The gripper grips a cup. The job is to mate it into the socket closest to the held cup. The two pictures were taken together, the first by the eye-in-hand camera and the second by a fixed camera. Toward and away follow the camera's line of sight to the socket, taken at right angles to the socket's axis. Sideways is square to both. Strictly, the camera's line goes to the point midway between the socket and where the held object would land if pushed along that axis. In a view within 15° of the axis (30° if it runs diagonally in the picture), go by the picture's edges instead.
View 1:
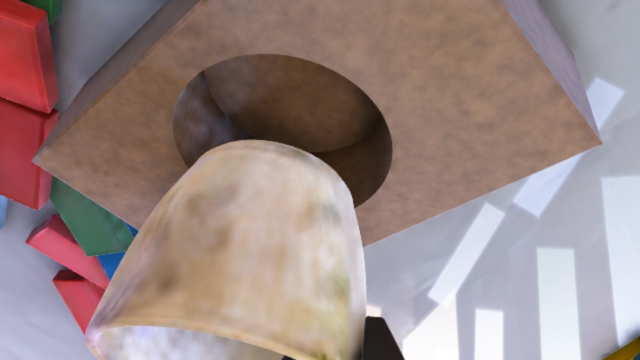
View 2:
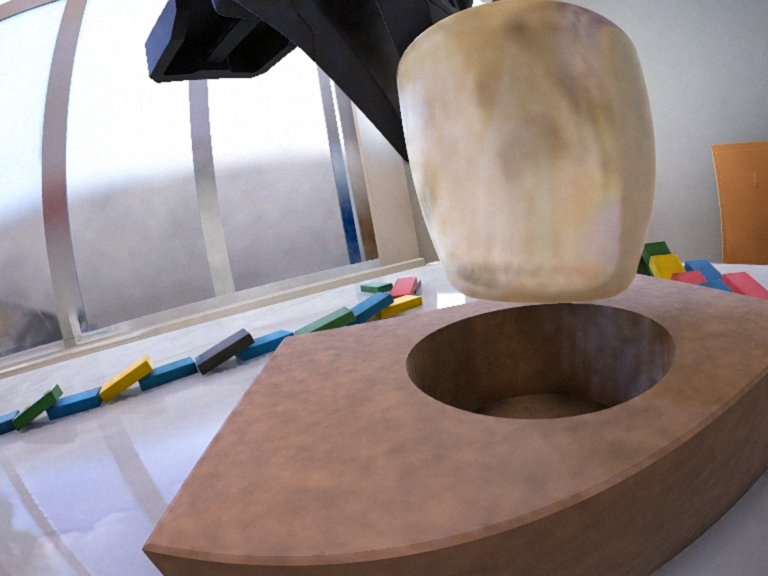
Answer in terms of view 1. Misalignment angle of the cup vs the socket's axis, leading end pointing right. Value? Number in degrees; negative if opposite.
1

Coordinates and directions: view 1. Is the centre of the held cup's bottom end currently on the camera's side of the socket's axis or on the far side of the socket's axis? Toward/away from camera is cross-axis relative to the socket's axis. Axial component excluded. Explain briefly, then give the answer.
View 1: leading end at [275, 182], socket at [281, 148]
View 2: leading end at [540, 294], socket at [540, 341]
Let g be the gap along the axis, d the offset away from view 1's camera, and s the offset to the right in view 1
s ≈ 0.8 mm
In view 1 it looks 8.8 mm out along the axis: 0.7 g + 0.72 d = 8.8
In view 2 it looks 9.9 mm out along the axis: 0.93 g + 0.33 d + 0.17 s = 9.9
Solving: g = 9.4 mm, d = 3.1 mm
Answer: far side

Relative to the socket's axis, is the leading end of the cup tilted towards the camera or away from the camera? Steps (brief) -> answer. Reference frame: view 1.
Leading end at [275, 182]
30 mm back along its center line: [246, 289]
If it were straight, that would be at [251, 280]
The difference has a component of 11.3 px away from the camera
At about 2.42 px/mm, that's 11.3 / 2.42 = 4.7 mm
Its back end leans asin(4.7 / 30) = 9° that way, so its leading end points towards the camera
Answer: towards
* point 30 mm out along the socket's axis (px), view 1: [258, 237]
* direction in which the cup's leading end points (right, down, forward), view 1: [0.18, -0.80, 0.57]
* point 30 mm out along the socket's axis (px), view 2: [525, 197]
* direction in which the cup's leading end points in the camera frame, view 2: [0.04, 1.00, 0.08]
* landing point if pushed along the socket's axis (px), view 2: [543, 335]
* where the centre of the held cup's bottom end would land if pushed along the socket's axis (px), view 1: [282, 157]

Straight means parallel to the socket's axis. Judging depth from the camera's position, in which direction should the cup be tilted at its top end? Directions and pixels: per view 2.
Toward the camera's position

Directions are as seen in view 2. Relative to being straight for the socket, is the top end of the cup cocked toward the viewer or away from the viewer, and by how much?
Away from the viewer, 8°
